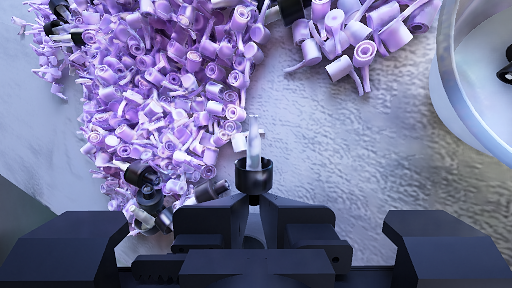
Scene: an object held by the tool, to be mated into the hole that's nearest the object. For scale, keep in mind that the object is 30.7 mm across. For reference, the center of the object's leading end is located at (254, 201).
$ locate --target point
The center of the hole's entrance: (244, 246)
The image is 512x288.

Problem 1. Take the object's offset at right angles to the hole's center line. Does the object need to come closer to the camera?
Yes.
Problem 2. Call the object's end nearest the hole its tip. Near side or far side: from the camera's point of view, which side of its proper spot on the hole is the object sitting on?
Far side
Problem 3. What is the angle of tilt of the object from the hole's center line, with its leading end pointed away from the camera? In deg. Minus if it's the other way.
14
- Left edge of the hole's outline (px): (223, 244)
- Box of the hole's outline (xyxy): [223, 235, 264, 260]
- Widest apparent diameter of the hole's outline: 41 px
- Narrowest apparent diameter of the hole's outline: 25 px
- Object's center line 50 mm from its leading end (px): (253, 144)
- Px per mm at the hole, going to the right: 1.3
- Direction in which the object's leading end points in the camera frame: [0.00, 0.96, 0.29]
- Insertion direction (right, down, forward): [-0.11, 0.99, 0.06]
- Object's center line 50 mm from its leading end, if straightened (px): (260, 142)
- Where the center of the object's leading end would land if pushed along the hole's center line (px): (250, 235)
